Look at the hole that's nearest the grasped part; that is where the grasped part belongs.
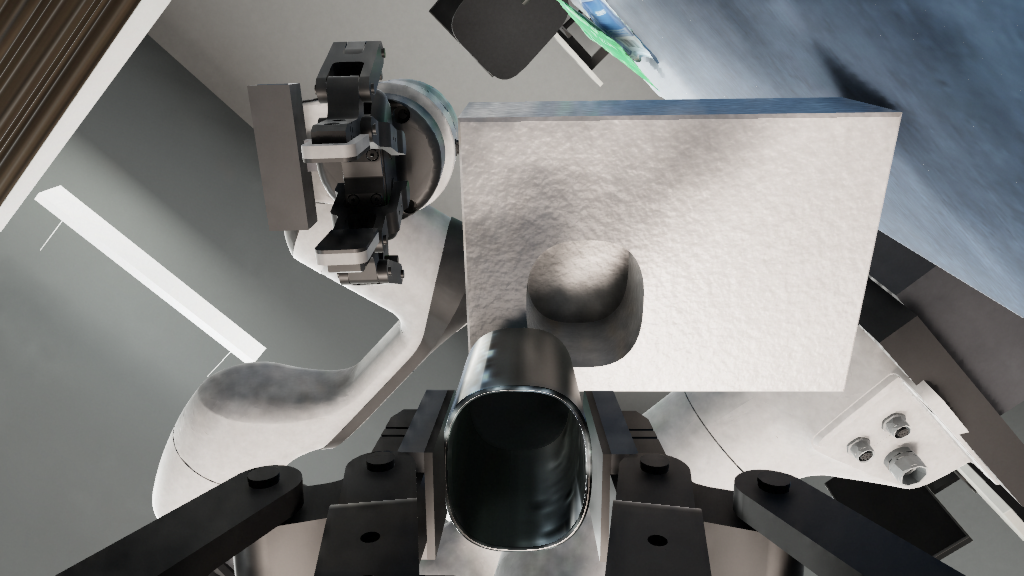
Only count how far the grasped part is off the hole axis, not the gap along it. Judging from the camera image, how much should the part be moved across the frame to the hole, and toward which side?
19.9 mm toward the right
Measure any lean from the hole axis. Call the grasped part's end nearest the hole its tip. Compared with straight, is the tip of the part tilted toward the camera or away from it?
The tip is tilted 11° away from the camera.
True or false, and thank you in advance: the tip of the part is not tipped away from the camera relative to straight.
False
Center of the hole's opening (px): (584, 306)
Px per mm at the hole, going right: 3.6
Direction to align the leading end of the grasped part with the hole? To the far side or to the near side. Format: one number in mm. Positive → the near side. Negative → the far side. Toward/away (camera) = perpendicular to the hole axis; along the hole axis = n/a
22.1
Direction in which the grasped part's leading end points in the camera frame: [0.02, -0.19, 0.98]
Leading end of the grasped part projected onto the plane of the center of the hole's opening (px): (519, 379)
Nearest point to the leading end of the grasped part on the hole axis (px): (586, 315)
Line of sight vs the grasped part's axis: 20°
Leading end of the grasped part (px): (519, 389)
